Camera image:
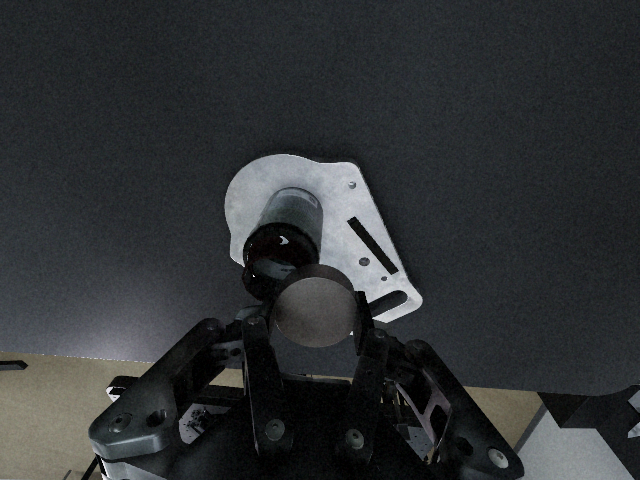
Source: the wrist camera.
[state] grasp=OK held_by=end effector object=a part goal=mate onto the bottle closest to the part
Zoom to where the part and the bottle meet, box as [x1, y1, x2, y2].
[200, 190, 470, 460]
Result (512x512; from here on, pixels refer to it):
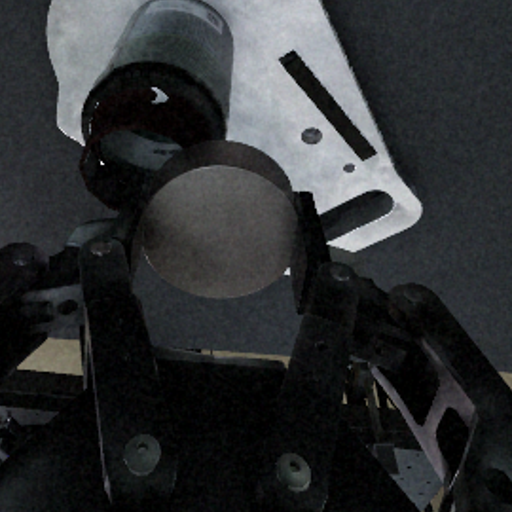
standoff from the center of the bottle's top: 9.5 mm
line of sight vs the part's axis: 34°
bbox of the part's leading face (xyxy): [148, 140, 294, 264]
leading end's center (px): (221, 205)
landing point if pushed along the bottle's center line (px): (222, 187)
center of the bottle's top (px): (141, 174)
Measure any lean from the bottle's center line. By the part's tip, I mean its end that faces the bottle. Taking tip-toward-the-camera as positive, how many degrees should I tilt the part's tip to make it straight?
12 degrees
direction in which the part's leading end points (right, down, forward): [0.00, -0.36, 0.93]
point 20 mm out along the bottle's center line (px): (129, 213)
